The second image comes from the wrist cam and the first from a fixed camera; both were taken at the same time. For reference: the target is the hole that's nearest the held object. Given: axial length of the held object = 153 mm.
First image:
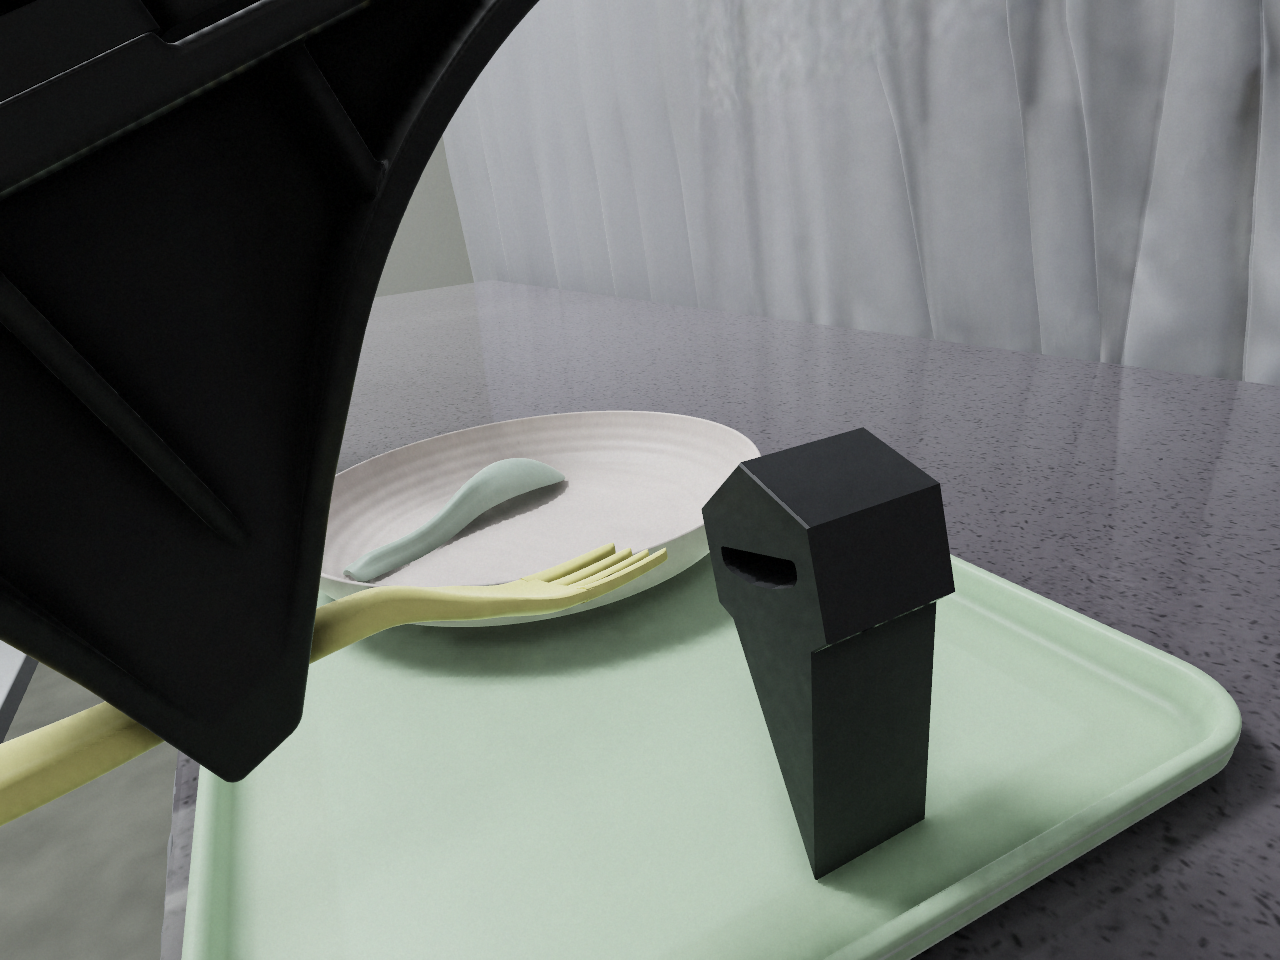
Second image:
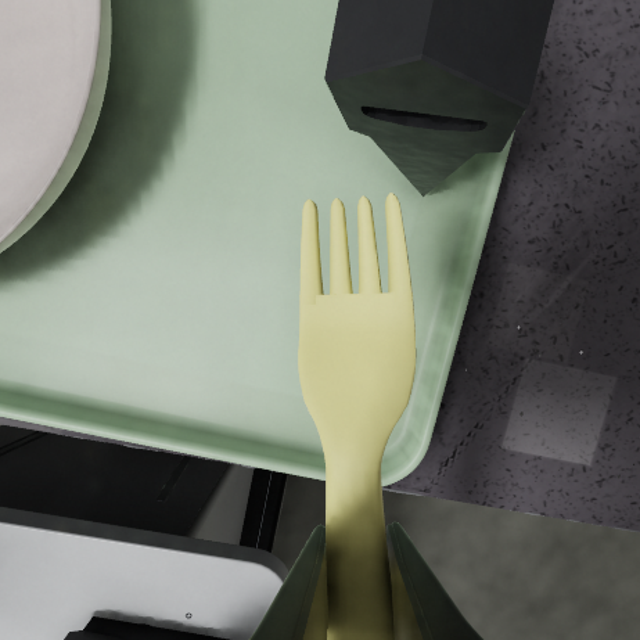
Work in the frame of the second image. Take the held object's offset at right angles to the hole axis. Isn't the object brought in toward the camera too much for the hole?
Yes

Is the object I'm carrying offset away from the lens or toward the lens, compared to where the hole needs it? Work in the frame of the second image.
It's offset toward the lens.

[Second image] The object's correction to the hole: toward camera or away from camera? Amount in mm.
Away from camera, 6.8 mm.

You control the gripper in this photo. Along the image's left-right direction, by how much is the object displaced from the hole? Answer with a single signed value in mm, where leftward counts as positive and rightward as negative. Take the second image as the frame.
+12.3 mm

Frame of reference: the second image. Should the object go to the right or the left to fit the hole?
It should go to the right.

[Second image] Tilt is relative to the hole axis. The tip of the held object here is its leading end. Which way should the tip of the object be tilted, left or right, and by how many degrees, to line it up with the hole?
Right, 14 degrees

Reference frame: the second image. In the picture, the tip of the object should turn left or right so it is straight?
right

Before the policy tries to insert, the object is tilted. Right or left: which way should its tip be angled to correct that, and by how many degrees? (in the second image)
Right, 14 degrees
